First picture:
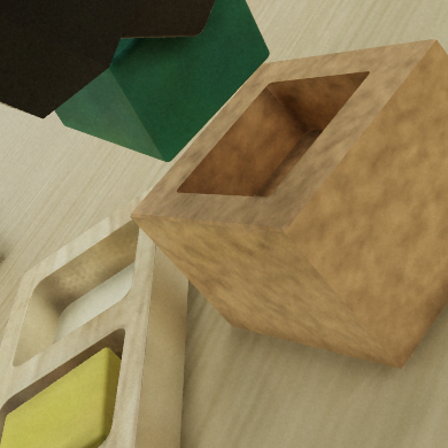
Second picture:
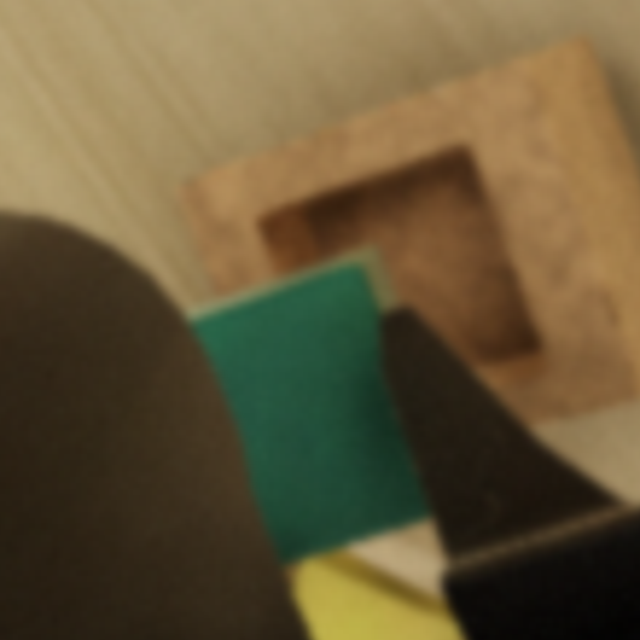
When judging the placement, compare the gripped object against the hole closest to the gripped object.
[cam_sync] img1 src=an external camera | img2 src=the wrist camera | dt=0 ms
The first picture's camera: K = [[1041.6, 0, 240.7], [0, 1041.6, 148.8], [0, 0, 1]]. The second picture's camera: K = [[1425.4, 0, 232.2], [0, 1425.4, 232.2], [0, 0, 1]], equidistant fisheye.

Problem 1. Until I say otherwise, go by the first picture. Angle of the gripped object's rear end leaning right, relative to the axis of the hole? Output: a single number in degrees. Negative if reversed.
10

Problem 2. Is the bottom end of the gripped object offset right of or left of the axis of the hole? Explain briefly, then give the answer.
Leading end at (166, 92), hole at (269, 134)
Gap along the axis ≈ 18.8 mm
Pushed straight in, it lands at (222, 158)
Its miss has a component of 51.3 px left
Scale that way ≈ 4.87 px/mm
Offset = 51.3 / 4.87 = 10.5 mm
=> Left

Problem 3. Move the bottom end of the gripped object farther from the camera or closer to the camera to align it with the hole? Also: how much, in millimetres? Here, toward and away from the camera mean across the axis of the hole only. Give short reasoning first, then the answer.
The first picture: leading end at (166, 92), hole at (269, 134)
The second picture: leading end at (301, 395), hole at (398, 292)
Let g be the gap along the axis, d the offset away from the first picture's camera, and s the offset to the right in the first picture
s ≈ -10.5 mm
In the first picture it looks 19.7 mm out along the axis: 0.93 g + 0.38 d + 0.01 s = 19.7
In the second picture it looks 3.8 mm across the axis (down is positive): -0.67 d - 0.75 s = 3.8
Solving: g = 18.8 mm, d = 6.1 mm
=> Closer, 6.1 mm

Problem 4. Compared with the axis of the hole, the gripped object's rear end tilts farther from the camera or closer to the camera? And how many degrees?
Closer, 17 deg
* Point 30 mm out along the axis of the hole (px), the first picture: (177, 22)
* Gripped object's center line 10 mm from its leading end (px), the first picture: (145, 54)
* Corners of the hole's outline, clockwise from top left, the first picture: (269, 82), (371, 70), (269, 197), (174, 192)
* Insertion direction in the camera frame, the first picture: [0.60, 0.71, 0.37]
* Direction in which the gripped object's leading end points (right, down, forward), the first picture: [0.37, 0.70, 0.61]
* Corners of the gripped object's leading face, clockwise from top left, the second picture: (147, 324), (377, 242), (457, 465), (227, 539)
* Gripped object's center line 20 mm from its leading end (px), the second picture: (278, 426)
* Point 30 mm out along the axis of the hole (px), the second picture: (311, 353)
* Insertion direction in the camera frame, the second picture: [0.46, -0.22, 0.86]
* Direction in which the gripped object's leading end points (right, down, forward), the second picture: [0.18, -0.08, 0.98]
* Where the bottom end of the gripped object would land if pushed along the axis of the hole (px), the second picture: (355, 354)
